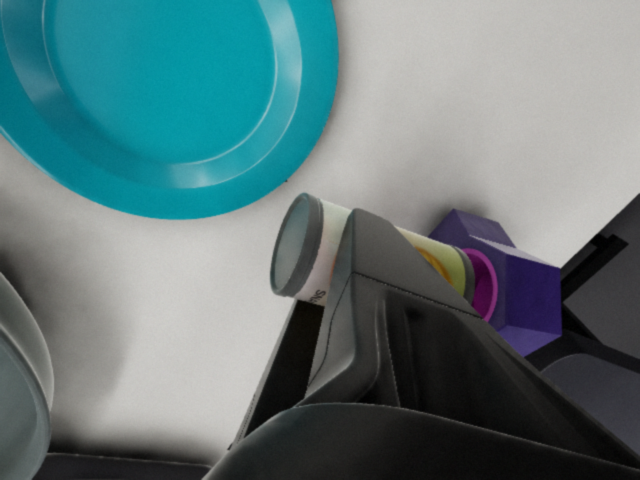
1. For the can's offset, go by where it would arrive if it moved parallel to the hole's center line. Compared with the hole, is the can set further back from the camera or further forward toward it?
Further forward
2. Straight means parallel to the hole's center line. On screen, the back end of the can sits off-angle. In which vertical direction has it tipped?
Up
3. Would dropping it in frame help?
No
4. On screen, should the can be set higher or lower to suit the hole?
higher
